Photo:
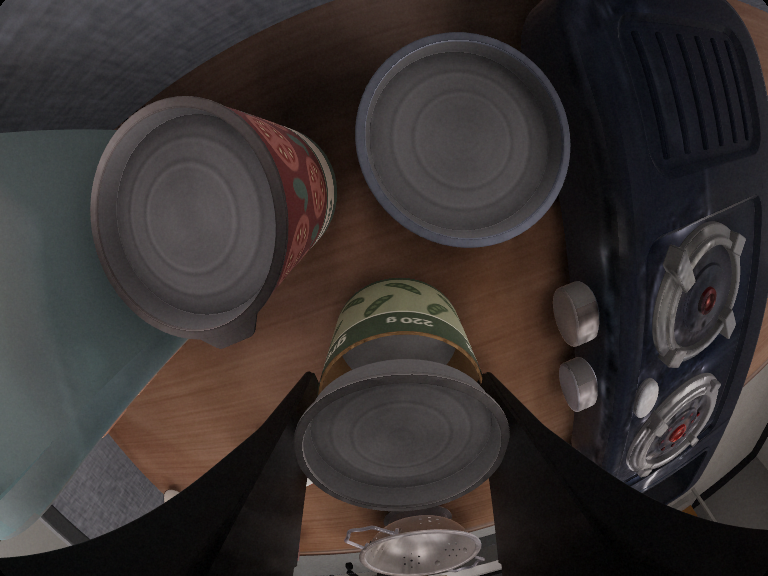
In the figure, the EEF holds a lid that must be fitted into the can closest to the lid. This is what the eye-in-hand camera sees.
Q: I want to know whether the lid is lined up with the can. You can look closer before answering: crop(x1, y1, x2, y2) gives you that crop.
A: crop(260, 220, 540, 500)
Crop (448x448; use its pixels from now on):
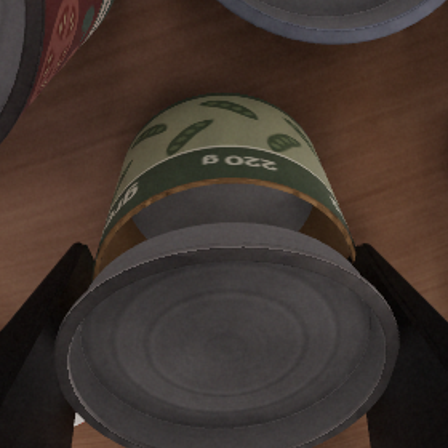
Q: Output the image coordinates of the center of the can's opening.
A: (227, 295)
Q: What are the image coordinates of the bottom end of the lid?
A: (226, 341)
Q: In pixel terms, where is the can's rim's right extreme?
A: (355, 282)
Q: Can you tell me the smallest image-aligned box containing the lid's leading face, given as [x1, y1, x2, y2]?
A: [78, 220, 372, 423]
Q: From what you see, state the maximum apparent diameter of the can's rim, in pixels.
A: 256 px
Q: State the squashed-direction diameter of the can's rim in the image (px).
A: 190 px
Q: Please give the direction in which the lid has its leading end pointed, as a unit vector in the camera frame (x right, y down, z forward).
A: [0.00, -0.37, 0.93]
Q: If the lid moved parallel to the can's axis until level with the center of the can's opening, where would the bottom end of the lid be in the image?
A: (222, 279)
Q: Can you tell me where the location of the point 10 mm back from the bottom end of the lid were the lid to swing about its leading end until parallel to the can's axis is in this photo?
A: (228, 380)
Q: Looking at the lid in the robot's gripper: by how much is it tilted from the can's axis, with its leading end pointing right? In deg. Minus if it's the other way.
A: 0
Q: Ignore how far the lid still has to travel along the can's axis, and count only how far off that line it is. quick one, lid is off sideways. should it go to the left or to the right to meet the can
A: to the right
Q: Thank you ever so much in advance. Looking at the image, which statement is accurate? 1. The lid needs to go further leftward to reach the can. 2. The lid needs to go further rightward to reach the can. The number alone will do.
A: 2
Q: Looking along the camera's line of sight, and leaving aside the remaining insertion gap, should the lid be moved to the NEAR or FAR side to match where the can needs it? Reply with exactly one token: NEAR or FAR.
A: FAR
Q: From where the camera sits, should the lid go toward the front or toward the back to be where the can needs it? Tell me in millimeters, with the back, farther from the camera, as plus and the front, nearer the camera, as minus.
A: +5.1 mm
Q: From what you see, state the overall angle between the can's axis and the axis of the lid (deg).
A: 0°
